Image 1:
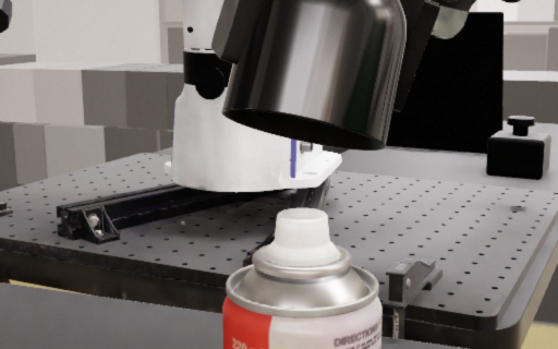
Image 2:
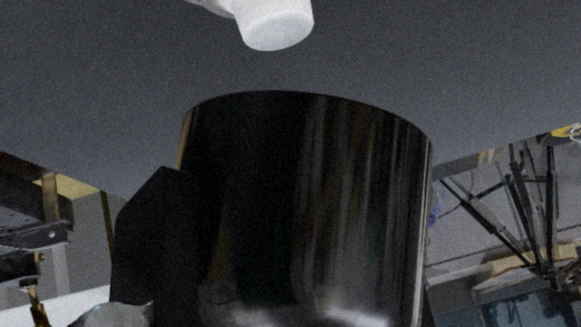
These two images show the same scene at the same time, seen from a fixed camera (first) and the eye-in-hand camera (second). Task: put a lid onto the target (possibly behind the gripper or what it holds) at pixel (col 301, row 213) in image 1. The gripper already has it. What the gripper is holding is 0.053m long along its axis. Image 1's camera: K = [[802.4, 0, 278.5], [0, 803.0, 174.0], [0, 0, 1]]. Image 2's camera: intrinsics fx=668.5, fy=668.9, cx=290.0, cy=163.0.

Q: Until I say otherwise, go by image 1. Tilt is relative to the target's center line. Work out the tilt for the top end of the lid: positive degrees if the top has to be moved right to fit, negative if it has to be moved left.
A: -12°
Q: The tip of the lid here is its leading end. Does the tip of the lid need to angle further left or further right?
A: Further right
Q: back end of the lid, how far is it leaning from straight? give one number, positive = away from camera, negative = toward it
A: +17°
